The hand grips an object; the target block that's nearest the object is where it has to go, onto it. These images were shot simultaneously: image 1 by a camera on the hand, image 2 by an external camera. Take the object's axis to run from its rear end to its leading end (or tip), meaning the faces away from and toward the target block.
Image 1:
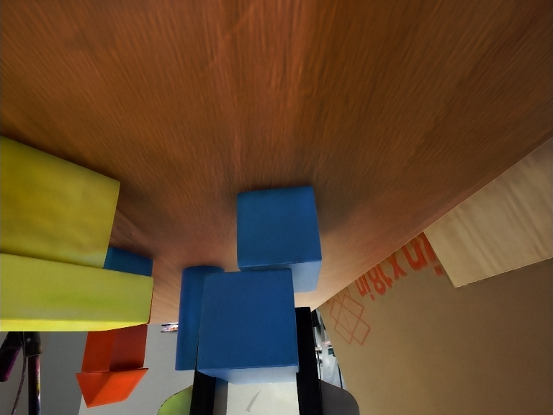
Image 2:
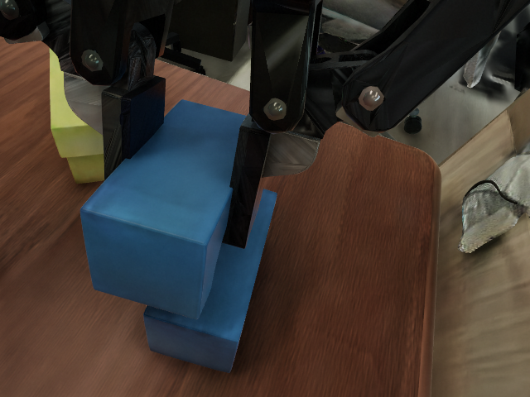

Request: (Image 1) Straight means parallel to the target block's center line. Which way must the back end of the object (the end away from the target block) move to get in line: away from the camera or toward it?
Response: Away from the camera

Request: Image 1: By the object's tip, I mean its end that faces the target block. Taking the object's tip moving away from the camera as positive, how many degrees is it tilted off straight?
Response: 9°

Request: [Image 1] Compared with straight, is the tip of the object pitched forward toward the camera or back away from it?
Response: The tip is pitched back away from the camera.

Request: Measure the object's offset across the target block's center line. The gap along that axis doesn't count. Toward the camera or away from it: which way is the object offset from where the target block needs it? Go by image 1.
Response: Away

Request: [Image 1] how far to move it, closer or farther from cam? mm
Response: closer, 2.4 mm

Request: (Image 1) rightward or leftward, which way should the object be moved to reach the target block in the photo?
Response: rightward

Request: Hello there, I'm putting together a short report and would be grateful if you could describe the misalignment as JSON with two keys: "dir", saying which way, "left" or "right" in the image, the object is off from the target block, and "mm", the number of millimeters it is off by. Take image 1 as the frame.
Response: {"dir": "left", "mm": 11.1}

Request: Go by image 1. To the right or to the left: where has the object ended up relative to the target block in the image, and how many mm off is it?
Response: To the left, 11.1 mm
